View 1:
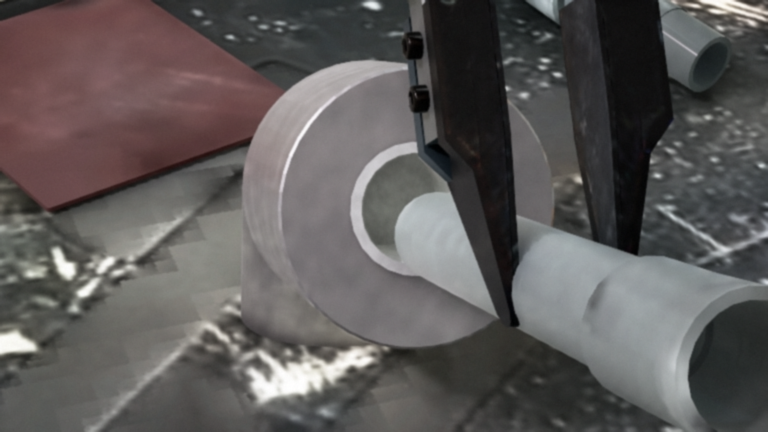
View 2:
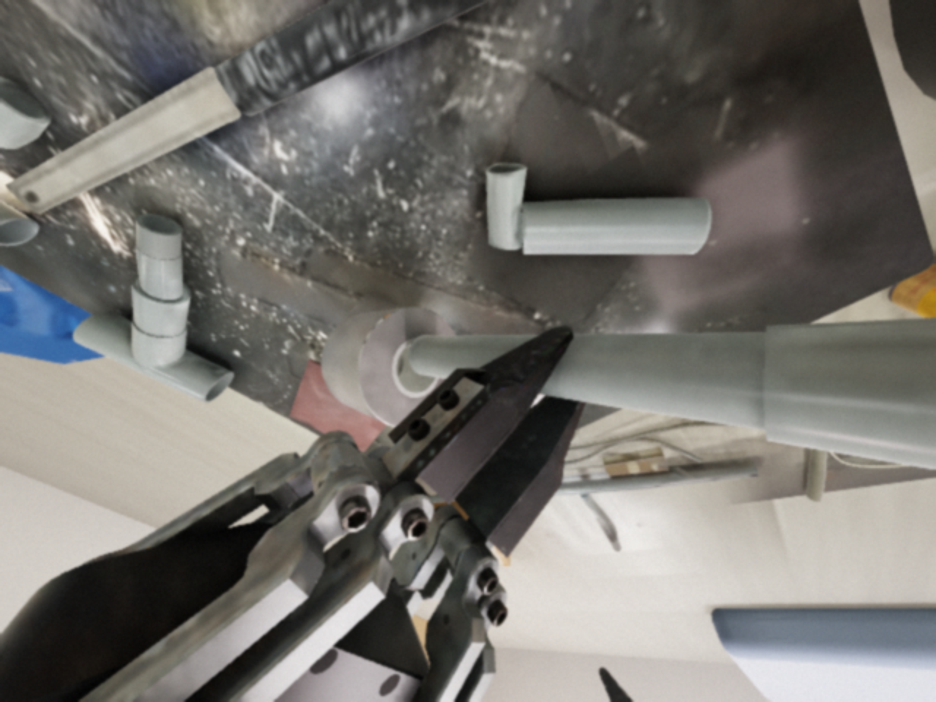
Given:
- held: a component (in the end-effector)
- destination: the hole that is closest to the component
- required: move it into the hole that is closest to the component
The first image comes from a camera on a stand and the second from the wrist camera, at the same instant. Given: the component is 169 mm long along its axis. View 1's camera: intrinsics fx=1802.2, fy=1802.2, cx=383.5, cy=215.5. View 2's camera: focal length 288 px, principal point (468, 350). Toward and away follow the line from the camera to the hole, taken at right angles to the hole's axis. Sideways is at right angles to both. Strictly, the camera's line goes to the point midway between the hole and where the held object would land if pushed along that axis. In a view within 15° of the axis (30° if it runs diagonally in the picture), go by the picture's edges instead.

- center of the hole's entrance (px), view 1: (419, 209)
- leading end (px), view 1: (439, 235)
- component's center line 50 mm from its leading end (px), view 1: (506, 264)
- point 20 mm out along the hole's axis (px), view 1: (441, 218)
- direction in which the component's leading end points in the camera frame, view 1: [-0.24, -0.10, 0.96]
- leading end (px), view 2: (423, 355)
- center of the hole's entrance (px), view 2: (417, 368)
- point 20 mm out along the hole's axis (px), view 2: (440, 371)
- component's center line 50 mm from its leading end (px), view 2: (491, 360)
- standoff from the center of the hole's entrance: 2.2 mm
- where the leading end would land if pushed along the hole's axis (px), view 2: (421, 354)
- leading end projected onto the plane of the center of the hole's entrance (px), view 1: (436, 234)
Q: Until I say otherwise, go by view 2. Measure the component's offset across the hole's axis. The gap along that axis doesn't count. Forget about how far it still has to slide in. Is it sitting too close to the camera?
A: No
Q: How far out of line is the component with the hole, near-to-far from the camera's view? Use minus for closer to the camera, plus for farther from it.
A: +1.1 mm
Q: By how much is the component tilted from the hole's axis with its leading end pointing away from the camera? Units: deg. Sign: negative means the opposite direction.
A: 0.8
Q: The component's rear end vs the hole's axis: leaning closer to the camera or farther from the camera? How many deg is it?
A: closer, 0.8°
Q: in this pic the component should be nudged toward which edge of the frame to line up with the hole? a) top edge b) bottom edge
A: b
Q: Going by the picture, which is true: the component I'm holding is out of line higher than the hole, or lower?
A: higher
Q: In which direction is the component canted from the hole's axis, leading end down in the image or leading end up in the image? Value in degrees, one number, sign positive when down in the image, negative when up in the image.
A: 0.6
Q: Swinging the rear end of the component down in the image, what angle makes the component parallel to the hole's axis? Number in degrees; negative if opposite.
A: 0.6
